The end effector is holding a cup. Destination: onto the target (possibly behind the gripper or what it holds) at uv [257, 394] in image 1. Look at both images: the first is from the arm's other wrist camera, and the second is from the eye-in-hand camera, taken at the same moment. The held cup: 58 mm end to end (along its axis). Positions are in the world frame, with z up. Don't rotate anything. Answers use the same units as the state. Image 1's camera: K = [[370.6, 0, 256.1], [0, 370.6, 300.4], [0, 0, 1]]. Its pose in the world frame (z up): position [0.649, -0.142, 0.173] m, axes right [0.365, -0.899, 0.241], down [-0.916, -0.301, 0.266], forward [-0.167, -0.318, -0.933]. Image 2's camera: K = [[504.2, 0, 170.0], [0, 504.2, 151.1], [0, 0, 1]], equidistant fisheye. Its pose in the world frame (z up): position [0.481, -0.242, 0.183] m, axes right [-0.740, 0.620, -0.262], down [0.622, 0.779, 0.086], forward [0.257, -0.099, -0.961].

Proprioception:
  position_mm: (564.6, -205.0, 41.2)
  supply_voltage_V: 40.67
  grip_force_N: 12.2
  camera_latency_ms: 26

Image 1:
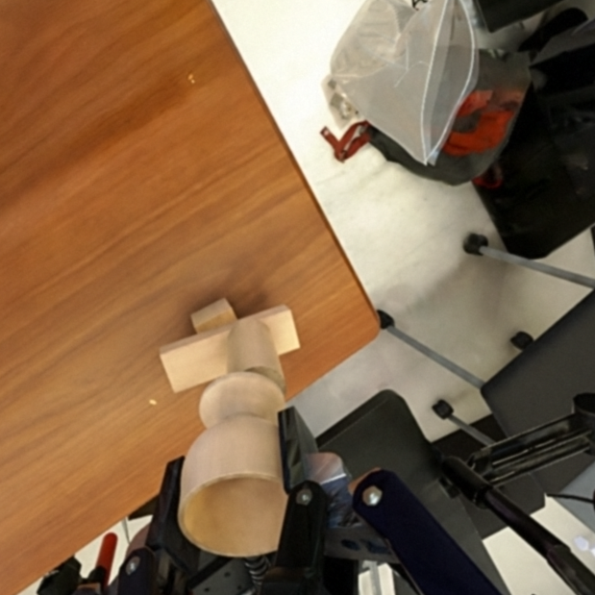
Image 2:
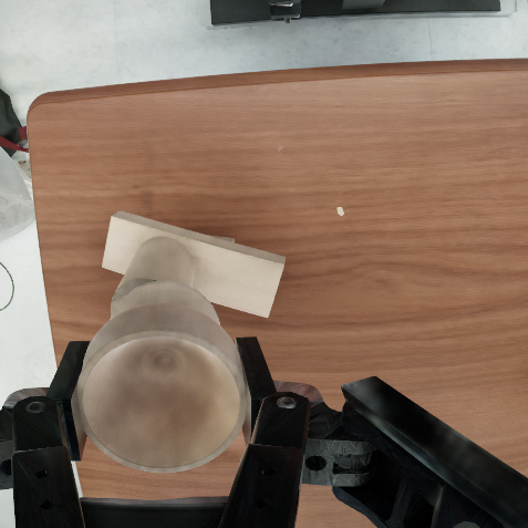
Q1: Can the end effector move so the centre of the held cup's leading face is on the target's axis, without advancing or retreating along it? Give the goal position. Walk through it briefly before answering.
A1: Now at (564.6, -205.0, 41.2)
Move by (4.5, -7.8, 0.0)
x: 564.6 + 4.5 = 569.1
y: -205.0 - 7.8 = -212.8
z: 41.2 + 0.0 = 41.2
Answer: (569.1, -212.8, 41.2)

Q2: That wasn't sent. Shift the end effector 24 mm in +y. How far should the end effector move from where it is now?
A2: (0.0, 24.0, 0.0)
